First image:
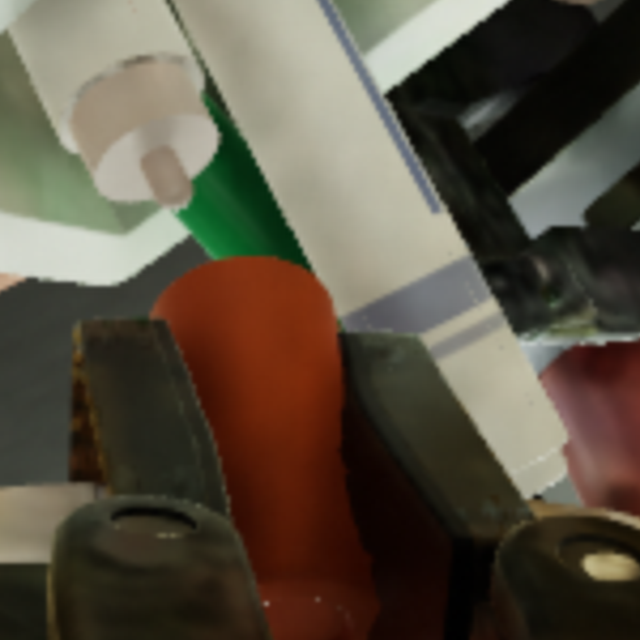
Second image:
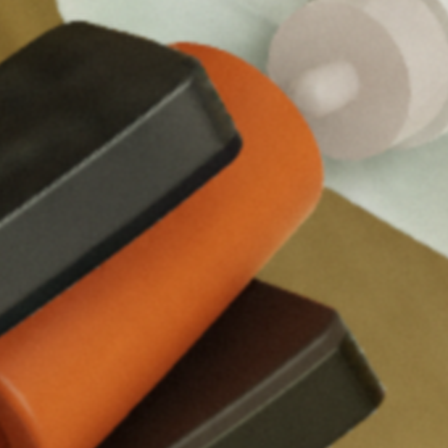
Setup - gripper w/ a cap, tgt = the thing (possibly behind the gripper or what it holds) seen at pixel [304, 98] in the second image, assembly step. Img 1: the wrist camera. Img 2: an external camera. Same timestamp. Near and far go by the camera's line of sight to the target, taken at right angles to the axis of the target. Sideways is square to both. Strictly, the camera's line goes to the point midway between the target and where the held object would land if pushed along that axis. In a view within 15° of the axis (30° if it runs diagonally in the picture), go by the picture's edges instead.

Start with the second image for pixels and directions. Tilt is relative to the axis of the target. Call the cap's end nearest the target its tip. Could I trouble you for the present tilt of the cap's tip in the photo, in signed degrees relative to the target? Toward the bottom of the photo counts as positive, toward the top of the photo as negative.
-18°
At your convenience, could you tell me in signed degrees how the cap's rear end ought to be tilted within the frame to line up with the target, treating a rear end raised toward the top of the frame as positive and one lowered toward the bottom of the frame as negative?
+18°
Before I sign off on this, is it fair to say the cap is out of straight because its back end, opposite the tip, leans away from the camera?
Yes
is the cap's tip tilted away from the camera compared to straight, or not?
no
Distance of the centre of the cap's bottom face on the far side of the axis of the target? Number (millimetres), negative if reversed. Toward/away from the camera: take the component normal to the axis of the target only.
0.2
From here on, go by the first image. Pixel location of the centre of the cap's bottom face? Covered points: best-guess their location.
(240, 321)
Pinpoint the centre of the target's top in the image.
(180, 205)
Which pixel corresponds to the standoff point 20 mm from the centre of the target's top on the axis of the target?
(280, 399)
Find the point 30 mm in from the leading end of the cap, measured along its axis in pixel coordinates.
(287, 603)
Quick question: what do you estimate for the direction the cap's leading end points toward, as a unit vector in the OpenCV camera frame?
[0.02, -0.68, 0.73]
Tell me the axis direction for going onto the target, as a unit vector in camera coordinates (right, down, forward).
[-0.35, -0.83, 0.44]
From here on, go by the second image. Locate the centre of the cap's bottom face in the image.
(229, 133)
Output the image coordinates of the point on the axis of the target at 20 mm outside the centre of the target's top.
(183, 154)
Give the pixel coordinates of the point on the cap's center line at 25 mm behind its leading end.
(24, 354)
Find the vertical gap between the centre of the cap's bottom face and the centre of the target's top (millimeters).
12.3 mm
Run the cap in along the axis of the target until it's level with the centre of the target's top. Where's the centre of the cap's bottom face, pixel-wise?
(302, 99)
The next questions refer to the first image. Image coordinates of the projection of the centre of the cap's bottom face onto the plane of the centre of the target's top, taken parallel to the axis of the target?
(180, 204)
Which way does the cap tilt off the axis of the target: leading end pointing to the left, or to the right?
Right
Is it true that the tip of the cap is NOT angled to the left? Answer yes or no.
yes
